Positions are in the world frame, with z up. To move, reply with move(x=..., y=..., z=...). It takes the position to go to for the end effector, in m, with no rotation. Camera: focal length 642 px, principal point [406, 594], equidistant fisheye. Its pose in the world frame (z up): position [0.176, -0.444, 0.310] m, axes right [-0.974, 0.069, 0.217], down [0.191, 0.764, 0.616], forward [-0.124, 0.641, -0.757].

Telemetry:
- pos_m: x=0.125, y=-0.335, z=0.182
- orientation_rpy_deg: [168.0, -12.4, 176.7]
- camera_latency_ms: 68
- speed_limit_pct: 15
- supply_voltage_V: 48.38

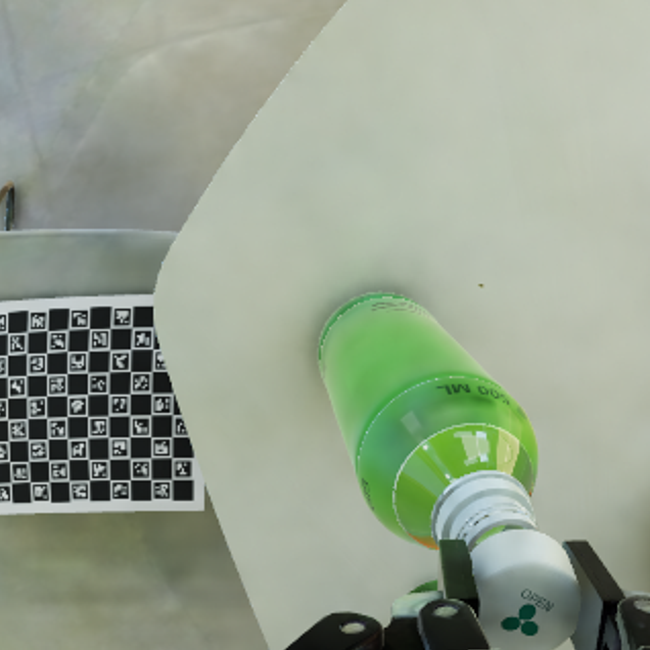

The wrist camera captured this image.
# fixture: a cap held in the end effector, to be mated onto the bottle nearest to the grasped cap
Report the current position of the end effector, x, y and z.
x=0.125, y=-0.335, z=0.182
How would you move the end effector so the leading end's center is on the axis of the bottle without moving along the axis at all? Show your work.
Now at x=0.125, y=-0.335, z=0.182
Move by x=-0.002, y=0.003, z=0.000
x: 0.125 - 0.002 = 0.123
y: -0.335 + 0.003 = -0.332
z: 0.182 + 0.000 = 0.182
Final answer: move(x=0.123, y=-0.332, z=0.182)
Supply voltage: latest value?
48.38 V
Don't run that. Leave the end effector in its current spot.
move(x=0.125, y=-0.335, z=0.182)
